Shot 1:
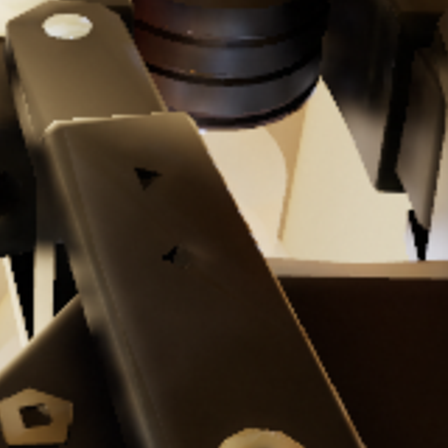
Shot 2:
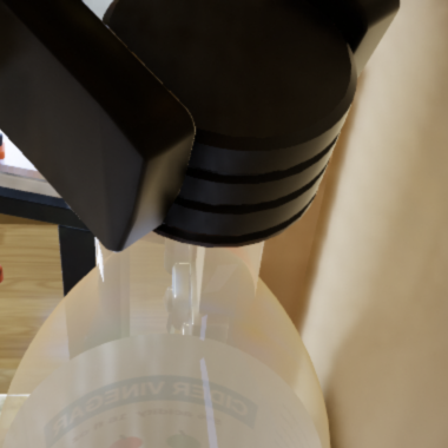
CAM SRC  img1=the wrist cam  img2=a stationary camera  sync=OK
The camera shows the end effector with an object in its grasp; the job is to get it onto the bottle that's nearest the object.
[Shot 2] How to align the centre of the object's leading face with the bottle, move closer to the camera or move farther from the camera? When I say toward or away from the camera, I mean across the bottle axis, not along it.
farther
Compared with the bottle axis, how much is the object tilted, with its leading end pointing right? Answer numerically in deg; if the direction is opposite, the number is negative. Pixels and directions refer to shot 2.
-5
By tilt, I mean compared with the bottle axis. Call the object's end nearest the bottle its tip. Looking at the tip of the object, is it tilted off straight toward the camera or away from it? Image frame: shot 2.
Away
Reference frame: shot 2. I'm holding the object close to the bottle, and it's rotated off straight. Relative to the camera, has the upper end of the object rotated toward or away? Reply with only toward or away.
toward
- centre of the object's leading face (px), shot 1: [201, 56]
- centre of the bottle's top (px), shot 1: [190, 164]
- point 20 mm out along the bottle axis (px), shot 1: [202, 57]
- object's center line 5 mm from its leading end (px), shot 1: [205, 25]
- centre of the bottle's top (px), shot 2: [181, 212]
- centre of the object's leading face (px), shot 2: [208, 155]
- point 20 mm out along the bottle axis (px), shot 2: [188, 103]
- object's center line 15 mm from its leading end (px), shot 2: [227, 70]
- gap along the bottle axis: 15 mm
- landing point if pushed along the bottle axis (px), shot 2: [201, 234]
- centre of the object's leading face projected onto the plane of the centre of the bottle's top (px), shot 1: [193, 136]
